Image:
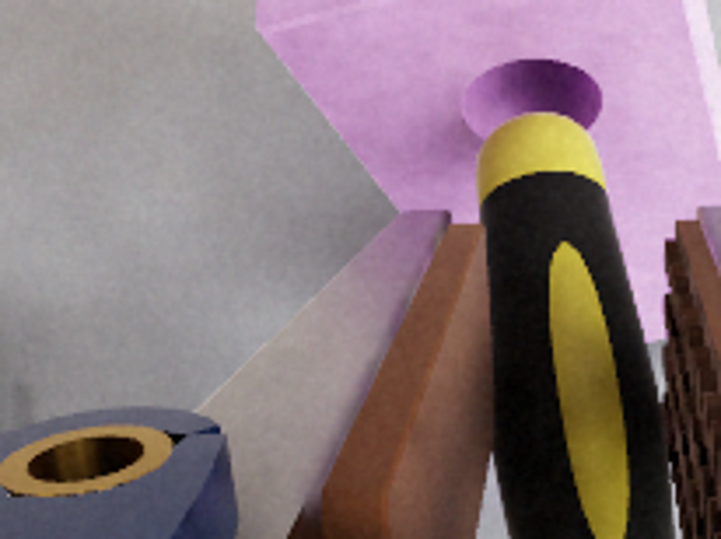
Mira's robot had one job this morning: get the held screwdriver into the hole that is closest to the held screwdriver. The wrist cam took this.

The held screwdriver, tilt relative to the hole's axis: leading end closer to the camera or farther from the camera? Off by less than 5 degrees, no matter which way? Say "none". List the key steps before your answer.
Leading end at (533, 135)
30 mm back along its center line: (571, 389)
If it were straight, that would be at (552, 393)
The difference has a component of 1.9 px closer to the camera
At about 3.96 px/mm, that's 1.9 / 3.96 = 0.5 mm
Its tail end leans asin(0.5 / 30) = 1° that way, so its leading end points farther from the camera
Answer: none
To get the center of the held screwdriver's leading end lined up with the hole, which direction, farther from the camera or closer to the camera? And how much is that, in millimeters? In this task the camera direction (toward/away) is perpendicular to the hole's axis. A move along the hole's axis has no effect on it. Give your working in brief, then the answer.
Leading end at (533, 135), hole at (532, 106)
Gap along the axis ≈ 3.9 mm
Pushed straight in, it lands at (530, 105)
Its miss has a component of 0.7 px closer to the camera
Scale that way ≈ 5.82 px/mm
Offset = 0.7 / 5.82 = 0.1 mm
Answer: farther, 0.1 mm
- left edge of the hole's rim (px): (461, 111)
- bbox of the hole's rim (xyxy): [461, 58, 602, 148]
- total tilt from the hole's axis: 4 degrees
